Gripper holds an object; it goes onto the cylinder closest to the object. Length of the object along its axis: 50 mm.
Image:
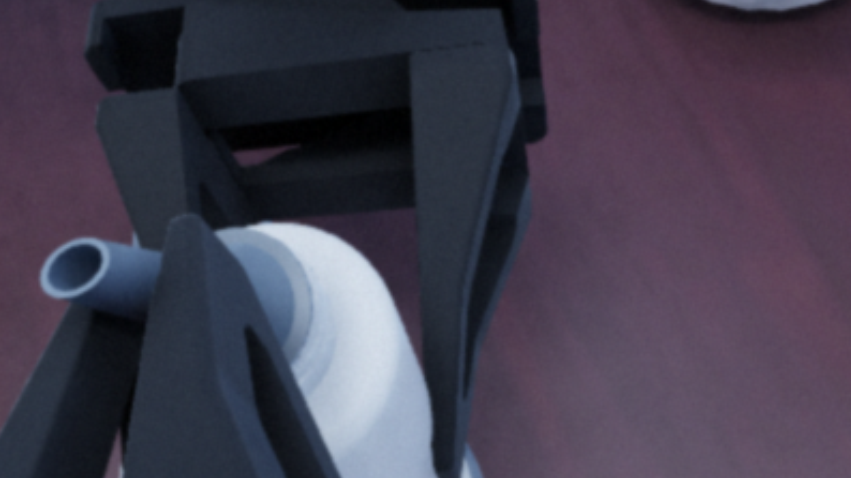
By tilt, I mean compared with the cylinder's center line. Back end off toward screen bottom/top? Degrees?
Toward screen bottom, 16°

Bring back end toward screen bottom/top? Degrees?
Toward screen top, 16°

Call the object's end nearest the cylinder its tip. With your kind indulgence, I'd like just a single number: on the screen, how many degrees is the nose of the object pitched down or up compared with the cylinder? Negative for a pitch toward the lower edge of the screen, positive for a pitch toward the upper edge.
+16°

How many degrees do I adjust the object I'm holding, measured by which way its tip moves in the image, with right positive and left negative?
-6°

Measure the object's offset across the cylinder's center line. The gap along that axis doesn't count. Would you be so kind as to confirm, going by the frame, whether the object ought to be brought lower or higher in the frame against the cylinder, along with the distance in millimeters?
Higher, 3 mm

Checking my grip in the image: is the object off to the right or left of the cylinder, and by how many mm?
Right, 2 mm

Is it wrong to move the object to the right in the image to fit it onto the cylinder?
Yes

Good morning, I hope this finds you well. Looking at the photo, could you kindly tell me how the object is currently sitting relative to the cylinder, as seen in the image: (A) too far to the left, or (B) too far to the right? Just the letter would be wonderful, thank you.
B
